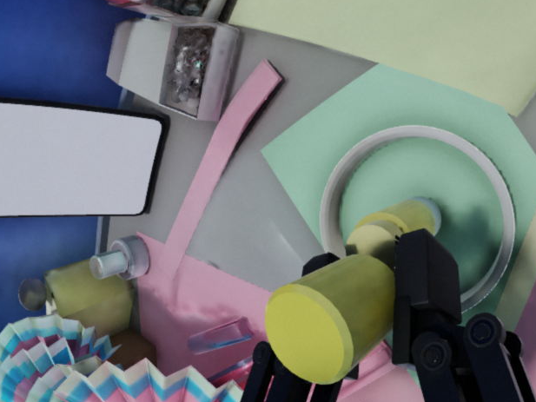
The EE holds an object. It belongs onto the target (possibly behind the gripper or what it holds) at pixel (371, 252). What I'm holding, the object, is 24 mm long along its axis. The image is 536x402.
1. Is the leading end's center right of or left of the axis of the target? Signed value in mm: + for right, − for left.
5.8

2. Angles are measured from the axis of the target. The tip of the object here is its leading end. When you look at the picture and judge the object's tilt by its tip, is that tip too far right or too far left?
The tip is too far right.

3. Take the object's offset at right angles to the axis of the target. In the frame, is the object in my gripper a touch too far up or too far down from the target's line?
down

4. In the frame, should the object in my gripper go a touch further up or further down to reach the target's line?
up

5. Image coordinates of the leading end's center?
(364, 296)

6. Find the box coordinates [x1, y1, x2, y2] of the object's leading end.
[327, 254, 404, 336]

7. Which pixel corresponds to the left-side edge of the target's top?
(345, 250)

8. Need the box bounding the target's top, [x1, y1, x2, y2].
[345, 225, 398, 279]

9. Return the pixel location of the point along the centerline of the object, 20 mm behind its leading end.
(314, 330)

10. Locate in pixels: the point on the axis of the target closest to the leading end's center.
(340, 274)

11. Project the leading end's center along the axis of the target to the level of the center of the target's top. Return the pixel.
(390, 270)

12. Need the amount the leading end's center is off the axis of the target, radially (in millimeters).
7.7 mm
